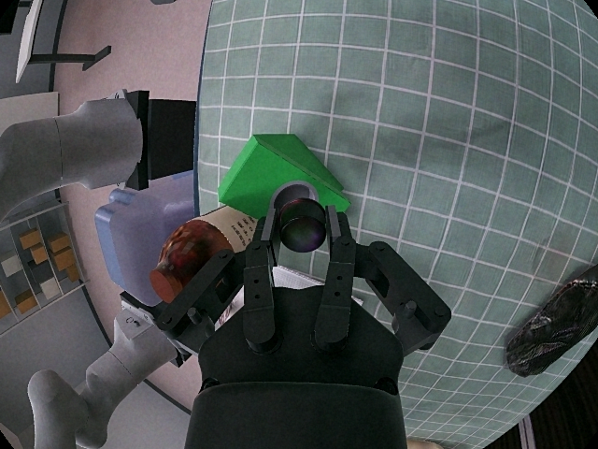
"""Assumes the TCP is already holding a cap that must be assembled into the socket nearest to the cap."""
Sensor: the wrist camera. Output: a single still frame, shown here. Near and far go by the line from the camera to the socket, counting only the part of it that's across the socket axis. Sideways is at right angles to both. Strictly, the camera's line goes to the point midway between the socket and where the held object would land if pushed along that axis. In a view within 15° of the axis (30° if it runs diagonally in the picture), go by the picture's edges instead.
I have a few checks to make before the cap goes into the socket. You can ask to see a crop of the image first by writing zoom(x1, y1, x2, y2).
zoom(240, 150, 360, 270)
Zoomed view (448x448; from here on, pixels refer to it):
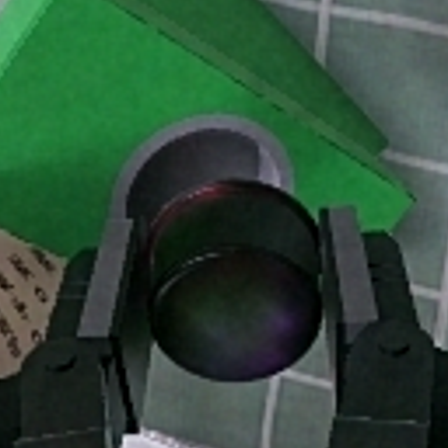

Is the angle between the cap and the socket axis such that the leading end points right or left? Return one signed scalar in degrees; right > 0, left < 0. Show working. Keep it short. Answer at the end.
Leading end at (234, 253)
20 mm back along its center line: (235, 319)
If it were straight, that would be at (271, 314)
The difference has a component of 33.6 px left
At about 5.8 px/mm, that's 33.6 / 5.8 = 5.8 mm
Its tail end leans asin(5.8 / 20) = 17° that way, so its leading end points right
Final answer: 17

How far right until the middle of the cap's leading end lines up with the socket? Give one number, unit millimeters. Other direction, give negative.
0.3

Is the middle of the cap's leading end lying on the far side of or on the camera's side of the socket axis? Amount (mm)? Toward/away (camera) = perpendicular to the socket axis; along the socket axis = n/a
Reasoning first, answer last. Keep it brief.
Leading end at (234, 253), socket at (204, 201)
Gap along the axis ≈ 31.7 mm
Pushed straight in, it lands at (187, 176)
Its miss has a component of 30.2 px towards the camera
Scale that way ≈ 3.78 px/mm
Offset = 30.2 / 3.78 = 8.0 mm
Final answer: 8.0 mm to the camera's side
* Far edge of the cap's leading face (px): (269, 316)
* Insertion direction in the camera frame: [-0.31, -0.55, 0.78]
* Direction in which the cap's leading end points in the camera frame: [0.01, -0.59, 0.80]
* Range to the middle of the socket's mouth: 20.7 cm
